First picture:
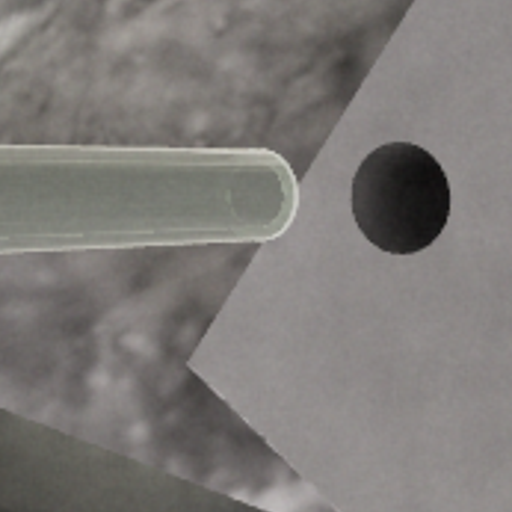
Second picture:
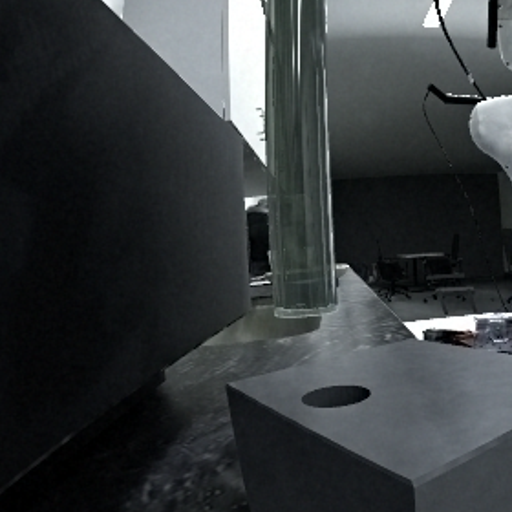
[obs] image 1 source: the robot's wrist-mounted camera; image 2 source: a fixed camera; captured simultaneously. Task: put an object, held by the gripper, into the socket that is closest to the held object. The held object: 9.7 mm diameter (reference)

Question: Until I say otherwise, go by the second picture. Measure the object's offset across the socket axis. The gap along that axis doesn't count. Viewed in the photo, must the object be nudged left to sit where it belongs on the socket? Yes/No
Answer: No
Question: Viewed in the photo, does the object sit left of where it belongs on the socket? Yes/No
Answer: Yes
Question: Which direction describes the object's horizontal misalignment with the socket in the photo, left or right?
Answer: Left
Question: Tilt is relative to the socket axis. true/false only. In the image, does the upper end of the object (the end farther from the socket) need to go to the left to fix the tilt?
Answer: true
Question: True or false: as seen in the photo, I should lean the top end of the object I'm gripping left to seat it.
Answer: True
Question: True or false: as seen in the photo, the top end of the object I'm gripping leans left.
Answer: False
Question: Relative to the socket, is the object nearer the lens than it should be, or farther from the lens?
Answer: Nearer
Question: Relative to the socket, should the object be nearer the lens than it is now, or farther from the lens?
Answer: Farther
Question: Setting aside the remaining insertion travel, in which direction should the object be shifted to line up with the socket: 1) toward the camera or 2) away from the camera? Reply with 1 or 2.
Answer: 2
